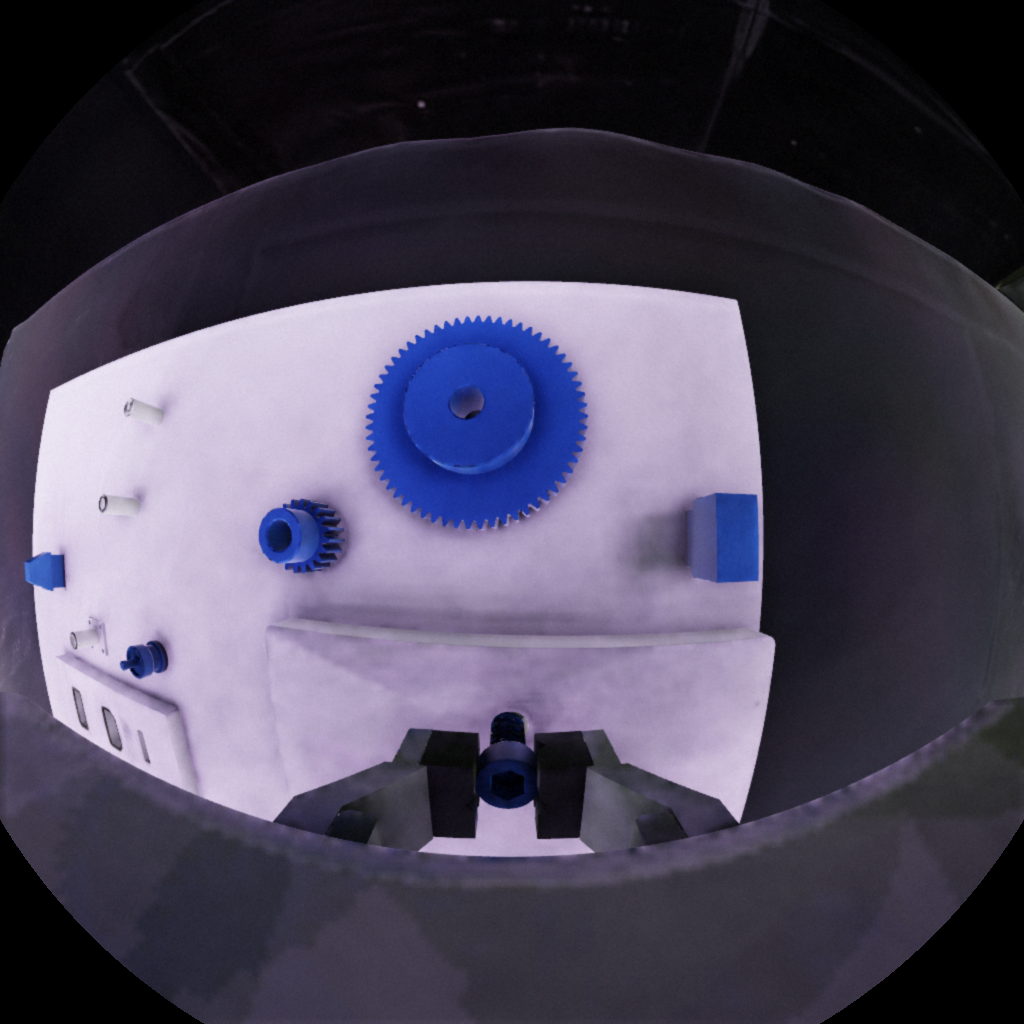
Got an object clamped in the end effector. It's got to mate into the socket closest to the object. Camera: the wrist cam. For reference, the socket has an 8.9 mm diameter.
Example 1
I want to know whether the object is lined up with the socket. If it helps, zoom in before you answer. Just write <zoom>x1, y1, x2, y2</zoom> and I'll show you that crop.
<zoom>430, 650, 580, 800</zoom>
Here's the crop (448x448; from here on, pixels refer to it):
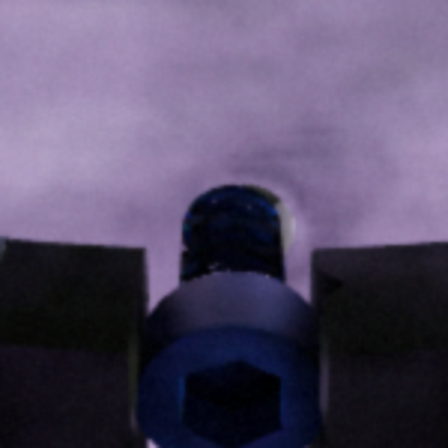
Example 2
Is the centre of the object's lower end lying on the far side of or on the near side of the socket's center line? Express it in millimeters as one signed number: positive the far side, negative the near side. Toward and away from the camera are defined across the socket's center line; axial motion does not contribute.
-3.4
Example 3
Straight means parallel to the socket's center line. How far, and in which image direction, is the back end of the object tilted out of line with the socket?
3.2° to the right
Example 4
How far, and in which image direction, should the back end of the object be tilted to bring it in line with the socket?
3.2° to the left
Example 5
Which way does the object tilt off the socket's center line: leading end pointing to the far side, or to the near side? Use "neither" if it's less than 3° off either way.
neither
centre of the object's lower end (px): [231, 224]
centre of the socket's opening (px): [243, 229]
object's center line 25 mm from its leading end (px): [229, 386]
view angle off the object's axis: 27.0°
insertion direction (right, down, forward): [0.05, 0.07, 1.00]
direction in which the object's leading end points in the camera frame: [0.00, 0.05, 1.00]
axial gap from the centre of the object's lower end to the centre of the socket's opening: 6.1 mm
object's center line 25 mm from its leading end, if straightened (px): [209, 380]
